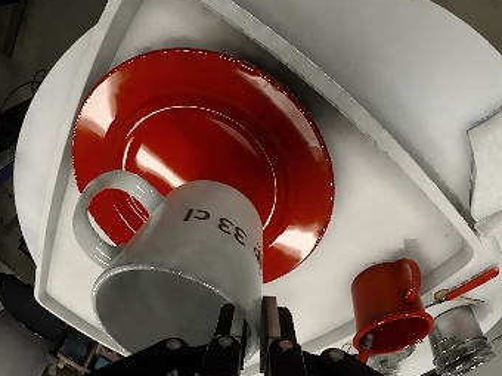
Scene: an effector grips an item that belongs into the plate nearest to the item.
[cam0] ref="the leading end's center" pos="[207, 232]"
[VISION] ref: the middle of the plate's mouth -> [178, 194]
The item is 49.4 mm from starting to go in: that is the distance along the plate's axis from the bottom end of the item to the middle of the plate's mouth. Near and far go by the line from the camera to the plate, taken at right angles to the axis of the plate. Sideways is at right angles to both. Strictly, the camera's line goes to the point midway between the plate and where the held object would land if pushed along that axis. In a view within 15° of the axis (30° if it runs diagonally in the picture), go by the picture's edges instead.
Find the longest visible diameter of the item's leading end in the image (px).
109 px

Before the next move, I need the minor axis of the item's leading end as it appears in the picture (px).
92 px

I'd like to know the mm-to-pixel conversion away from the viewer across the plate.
0.9

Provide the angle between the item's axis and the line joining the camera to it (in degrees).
33°

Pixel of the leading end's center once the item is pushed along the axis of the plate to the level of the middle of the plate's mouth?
[221, 195]

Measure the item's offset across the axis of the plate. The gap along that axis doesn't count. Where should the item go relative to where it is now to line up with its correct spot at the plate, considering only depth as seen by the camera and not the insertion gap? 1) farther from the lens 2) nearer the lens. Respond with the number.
1

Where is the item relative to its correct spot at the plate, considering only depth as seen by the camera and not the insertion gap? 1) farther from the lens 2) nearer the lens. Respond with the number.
2

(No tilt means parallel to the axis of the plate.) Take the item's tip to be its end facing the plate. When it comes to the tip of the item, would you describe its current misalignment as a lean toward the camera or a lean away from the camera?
Away

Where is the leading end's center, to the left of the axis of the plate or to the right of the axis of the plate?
right

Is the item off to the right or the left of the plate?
It's off to the right.
